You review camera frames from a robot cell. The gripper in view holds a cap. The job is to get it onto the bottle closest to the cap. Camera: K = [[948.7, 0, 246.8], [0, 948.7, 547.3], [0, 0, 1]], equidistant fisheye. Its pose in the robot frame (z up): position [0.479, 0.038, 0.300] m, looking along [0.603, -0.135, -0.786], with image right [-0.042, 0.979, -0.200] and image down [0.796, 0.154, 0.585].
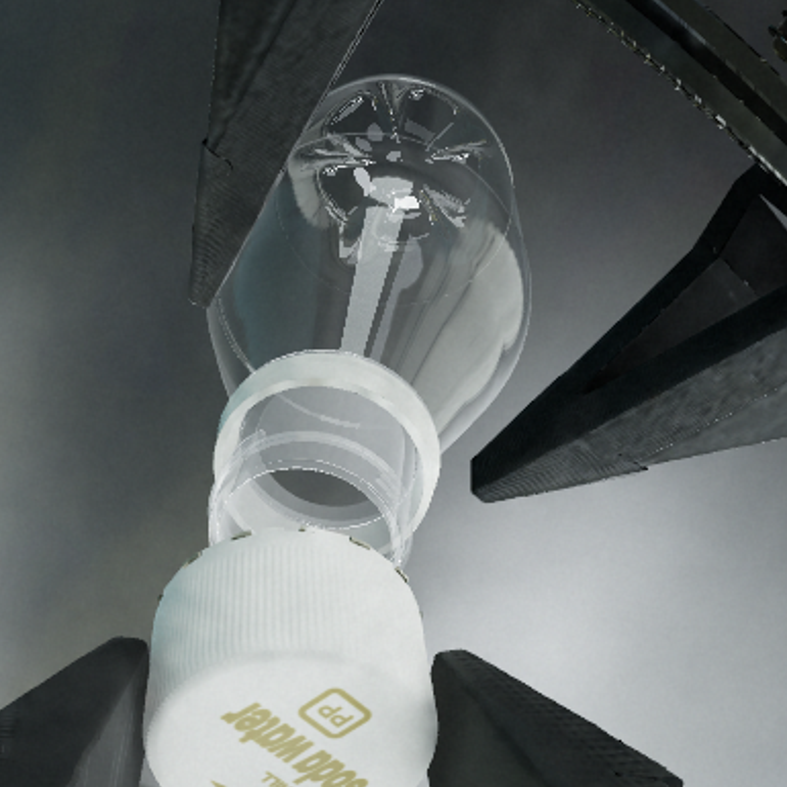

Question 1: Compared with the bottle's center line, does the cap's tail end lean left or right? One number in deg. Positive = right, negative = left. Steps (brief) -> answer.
Leading end at (287, 634)
10 mm back along its center line: (289, 697)
If it were straight, that would be at (271, 696)
The difference has a component of 17.6 px right
At about 9.49 px/mm, that's 17.6 / 9.49 = 1.9 mm
Its tail end leans asin(1.9 / 10) = 11° that way, so its leading end points left
Answer: 11
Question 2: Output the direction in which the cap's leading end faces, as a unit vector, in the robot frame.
[0.01, -0.19, -0.98]
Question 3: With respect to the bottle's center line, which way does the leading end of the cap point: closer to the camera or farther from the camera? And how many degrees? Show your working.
Leading end at (287, 634)
10 mm back along its center line: (289, 697)
If it were straight, that would be at (271, 696)
The difference has a component of 2.1 px closer to the camera
At about 6.55 px/mm, that's 2.1 / 6.55 = 0.3 mm
Its tail end leans asin(0.3 / 10) = 2° that way, so its leading end points farther from the camera
Answer: farther, 2°
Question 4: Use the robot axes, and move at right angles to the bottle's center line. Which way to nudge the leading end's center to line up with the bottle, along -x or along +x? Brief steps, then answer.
Move right ≈ -0.7 mm, along [0.12, 0.99, 0.00]
Move farther from the camera ≈ -2.3 mm, along [0.99, -0.12, 0.00]
x: -0.7 × 0.12 + -2.3 × 0.99 = -2.4 mm
Answer: -x
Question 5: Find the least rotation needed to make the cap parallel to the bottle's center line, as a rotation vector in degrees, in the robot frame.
[11, 1, 0]
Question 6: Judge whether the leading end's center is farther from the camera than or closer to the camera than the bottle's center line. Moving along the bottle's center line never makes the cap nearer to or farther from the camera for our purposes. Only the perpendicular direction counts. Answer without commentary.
farther
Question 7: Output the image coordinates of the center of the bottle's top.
(304, 544)
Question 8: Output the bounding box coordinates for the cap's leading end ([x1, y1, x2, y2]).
[153, 524, 421, 725]
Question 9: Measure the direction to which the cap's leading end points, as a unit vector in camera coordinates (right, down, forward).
[0.01, -0.60, 0.80]
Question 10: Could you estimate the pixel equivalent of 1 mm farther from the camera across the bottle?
6.5
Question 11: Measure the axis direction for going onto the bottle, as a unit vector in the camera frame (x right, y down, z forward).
[0.20, -0.58, 0.79]
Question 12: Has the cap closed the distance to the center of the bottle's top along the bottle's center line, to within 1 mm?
no
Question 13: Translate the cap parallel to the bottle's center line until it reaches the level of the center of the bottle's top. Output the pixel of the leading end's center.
(306, 560)
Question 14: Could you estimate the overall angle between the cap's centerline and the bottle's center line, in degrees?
11°
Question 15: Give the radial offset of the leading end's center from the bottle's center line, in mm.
2.4 mm
